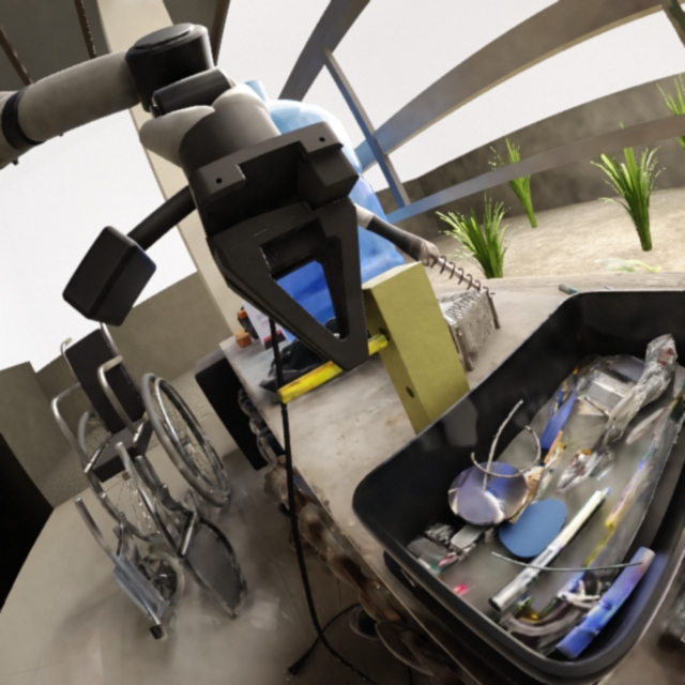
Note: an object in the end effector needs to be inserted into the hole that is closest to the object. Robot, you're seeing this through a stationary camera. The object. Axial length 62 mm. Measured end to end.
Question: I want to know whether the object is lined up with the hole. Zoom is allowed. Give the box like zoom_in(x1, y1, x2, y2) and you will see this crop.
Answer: zoom_in(330, 270, 440, 380)
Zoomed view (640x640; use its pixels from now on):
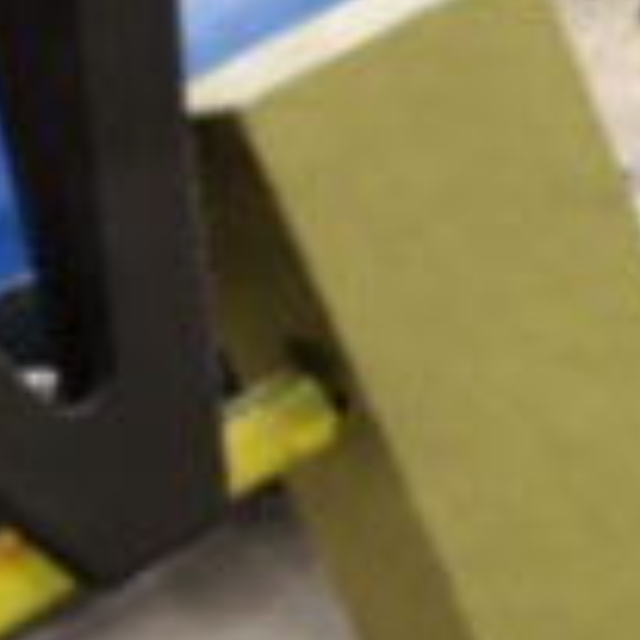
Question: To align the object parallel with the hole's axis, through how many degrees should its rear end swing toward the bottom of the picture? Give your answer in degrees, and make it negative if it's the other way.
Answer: +1
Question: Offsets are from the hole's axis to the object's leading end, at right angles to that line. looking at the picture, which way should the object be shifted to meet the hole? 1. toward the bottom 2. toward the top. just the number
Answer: 2
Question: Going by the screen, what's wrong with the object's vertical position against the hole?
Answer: It's low
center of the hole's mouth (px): [318, 375]
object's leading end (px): [315, 400]
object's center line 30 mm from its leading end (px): [31, 562]
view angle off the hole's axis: 68 degrees
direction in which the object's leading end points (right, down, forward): [0.85, -0.47, 0.25]
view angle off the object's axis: 69 degrees
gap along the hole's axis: 2.0 mm
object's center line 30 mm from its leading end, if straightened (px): [36, 568]
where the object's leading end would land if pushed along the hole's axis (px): [333, 389]
